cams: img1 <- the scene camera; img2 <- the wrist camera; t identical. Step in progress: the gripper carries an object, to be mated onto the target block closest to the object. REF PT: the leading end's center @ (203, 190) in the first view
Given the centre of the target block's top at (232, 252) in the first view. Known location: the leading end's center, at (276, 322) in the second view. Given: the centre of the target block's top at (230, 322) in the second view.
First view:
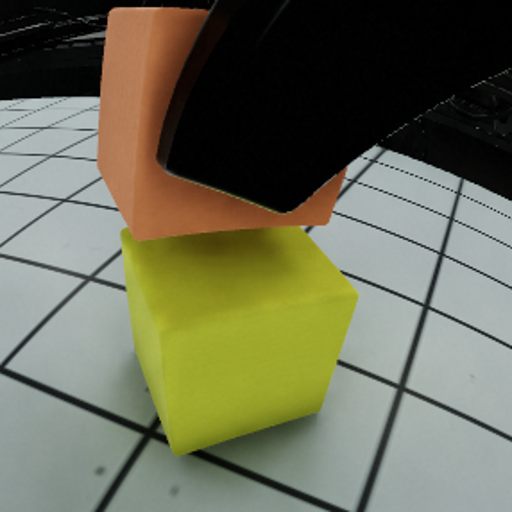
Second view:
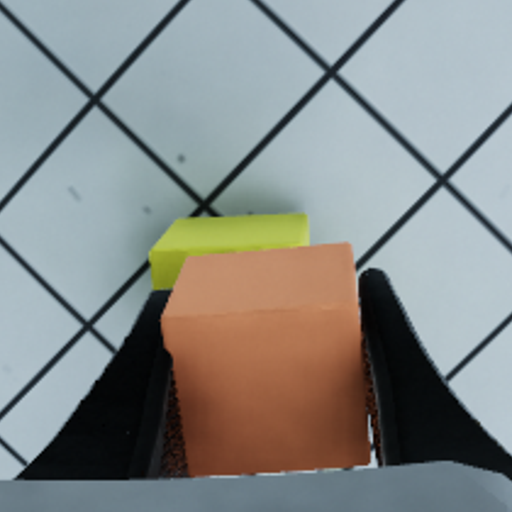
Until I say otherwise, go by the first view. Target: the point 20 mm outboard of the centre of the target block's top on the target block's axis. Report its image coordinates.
(243, 148)
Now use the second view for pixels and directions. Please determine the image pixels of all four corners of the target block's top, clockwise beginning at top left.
(147, 249), (303, 243), (311, 391), (161, 394)
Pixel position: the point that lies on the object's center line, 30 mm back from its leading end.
(269, 388)
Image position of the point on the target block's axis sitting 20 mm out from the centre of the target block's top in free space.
(218, 353)
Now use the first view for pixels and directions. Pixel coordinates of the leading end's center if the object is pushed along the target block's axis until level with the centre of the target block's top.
(201, 225)
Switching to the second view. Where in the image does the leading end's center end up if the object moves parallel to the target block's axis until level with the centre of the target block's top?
(279, 311)
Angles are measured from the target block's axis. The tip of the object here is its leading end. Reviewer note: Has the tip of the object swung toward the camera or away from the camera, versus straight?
The tip has swung 4° toward the camera.
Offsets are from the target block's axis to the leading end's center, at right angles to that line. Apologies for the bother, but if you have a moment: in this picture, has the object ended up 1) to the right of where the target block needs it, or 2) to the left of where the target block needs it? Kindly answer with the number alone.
1
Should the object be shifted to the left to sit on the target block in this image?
Yes
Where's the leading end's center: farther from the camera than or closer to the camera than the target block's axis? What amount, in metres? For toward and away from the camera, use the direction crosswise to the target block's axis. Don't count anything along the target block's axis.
Closer, 0.006 m
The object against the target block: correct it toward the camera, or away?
away
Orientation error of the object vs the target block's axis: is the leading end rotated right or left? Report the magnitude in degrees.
Left, 3°
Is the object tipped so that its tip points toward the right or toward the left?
Its tip points toward the left.
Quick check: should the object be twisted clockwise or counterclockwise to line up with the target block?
clockwise
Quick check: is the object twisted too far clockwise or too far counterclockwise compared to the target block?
counterclockwise
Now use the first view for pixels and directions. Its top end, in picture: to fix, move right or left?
left
